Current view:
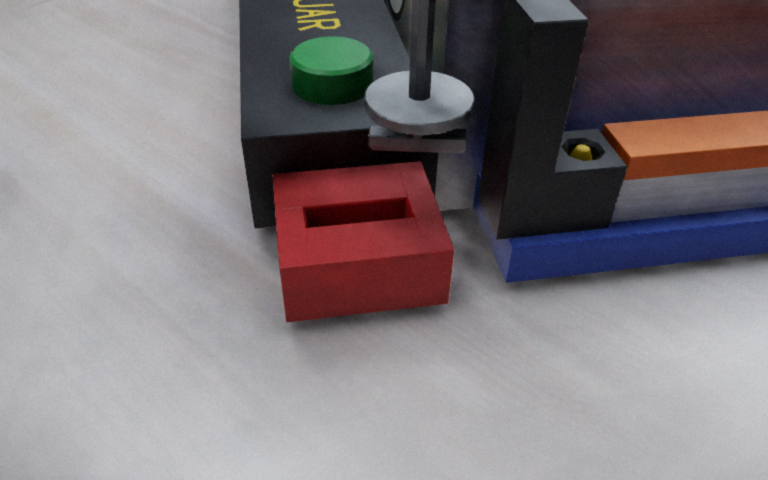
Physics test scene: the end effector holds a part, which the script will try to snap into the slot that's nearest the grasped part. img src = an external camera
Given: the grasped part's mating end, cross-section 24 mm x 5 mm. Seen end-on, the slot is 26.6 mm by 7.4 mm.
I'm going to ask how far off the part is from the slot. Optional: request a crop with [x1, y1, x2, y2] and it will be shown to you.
[240, 0, 560, 320]
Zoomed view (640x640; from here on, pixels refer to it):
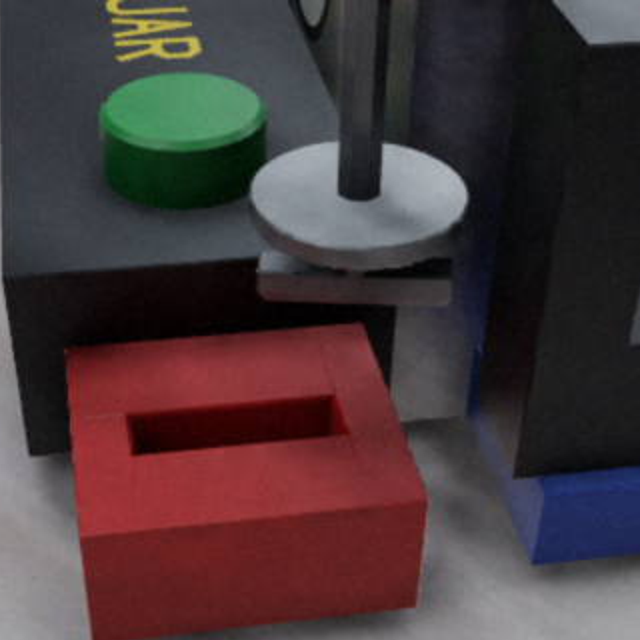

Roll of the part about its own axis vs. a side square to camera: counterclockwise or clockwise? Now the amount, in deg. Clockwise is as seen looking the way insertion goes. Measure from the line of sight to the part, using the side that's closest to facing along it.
0°

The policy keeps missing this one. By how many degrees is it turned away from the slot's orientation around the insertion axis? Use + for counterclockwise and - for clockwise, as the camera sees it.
-13°

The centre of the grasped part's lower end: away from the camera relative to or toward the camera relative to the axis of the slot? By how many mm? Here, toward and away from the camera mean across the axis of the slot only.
8 mm away

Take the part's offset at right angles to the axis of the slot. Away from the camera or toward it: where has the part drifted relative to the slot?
Away from it

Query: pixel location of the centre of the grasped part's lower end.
[353, 298]

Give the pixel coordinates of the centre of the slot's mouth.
[236, 423]

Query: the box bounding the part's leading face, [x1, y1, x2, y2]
[259, 285, 448, 311]

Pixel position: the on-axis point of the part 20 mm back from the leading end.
[360, 151]

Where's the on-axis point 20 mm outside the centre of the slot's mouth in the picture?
[234, 291]

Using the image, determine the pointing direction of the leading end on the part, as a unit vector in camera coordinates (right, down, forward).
[-0.01, 0.75, 0.66]

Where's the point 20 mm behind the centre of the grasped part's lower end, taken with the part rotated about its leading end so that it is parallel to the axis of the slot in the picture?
[362, 151]

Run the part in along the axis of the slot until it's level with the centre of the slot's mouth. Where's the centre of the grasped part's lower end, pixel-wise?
[348, 390]
